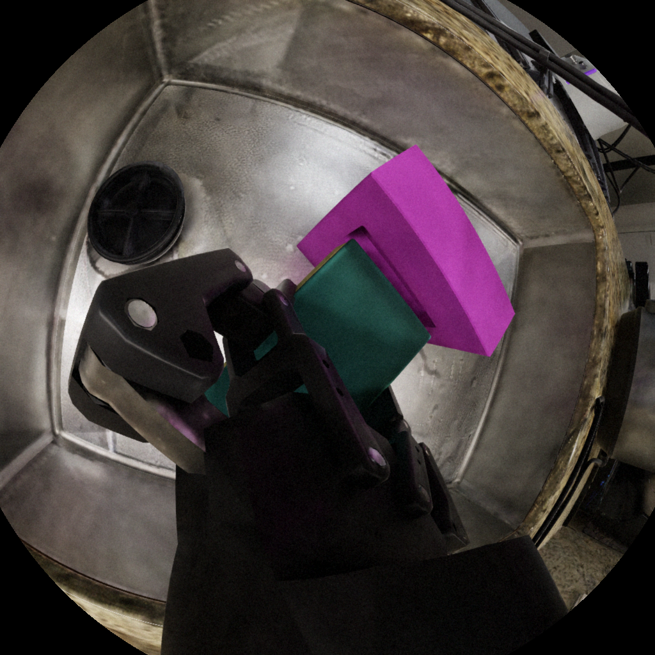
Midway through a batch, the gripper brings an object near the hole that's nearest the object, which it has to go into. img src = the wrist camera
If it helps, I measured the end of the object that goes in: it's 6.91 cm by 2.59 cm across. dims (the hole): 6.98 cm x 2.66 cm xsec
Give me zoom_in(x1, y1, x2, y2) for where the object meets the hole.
zoom_in(290, 200, 500, 410)
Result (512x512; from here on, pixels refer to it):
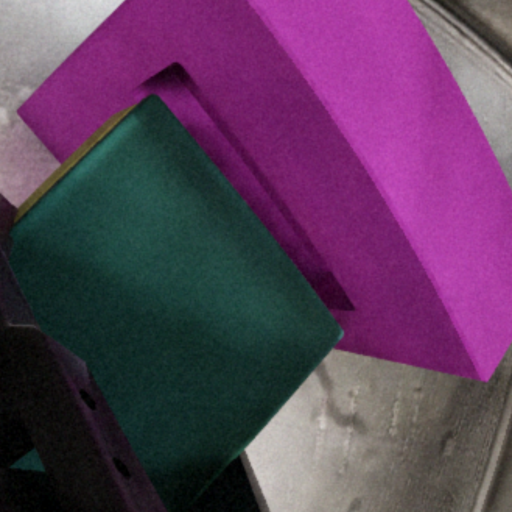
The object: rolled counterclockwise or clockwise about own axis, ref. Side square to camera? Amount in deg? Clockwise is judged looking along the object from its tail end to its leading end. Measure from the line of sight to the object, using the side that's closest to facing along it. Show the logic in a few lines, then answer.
Across its leading end, its midline runs from (133, 100) to (318, 321)
Square to the camera, that would run from (122, 116) to (344, 324)
So it's rolled about 21° clockwise
Answer: 21° clockwise
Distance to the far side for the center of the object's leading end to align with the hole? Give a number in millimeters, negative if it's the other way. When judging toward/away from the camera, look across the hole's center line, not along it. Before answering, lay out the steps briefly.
Leading end at (235, 217), hole at (246, 198)
Gap along the axis ≈ 6.3 mm
Pushed straight in, it lands at (253, 199)
Its miss has a component of 4.1 px to the near side
Scale that way ≈ 1.99 px/mm
Offset = 4.1 / 1.99 = 2.1 mm
Answer: +2.1
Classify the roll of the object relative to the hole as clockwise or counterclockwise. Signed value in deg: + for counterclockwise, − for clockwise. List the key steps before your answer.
Across its leading end, its midline runs from (133, 100) to (318, 321)
Matched to the hole, that would run from (133, 100) to (319, 321)
So it's rolled about 1° clockwise
Answer: -1
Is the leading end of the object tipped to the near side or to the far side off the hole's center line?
Near side
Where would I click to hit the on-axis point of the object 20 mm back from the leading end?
(175, 282)
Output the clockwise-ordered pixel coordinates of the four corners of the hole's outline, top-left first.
(127, 91), (177, 60), (359, 313), (292, 304)
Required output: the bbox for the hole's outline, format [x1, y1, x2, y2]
[127, 60, 359, 313]
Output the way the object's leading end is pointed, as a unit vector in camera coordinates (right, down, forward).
[0.69, -0.72, 0.07]
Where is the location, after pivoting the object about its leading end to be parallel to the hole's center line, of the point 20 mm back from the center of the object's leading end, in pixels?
(176, 279)
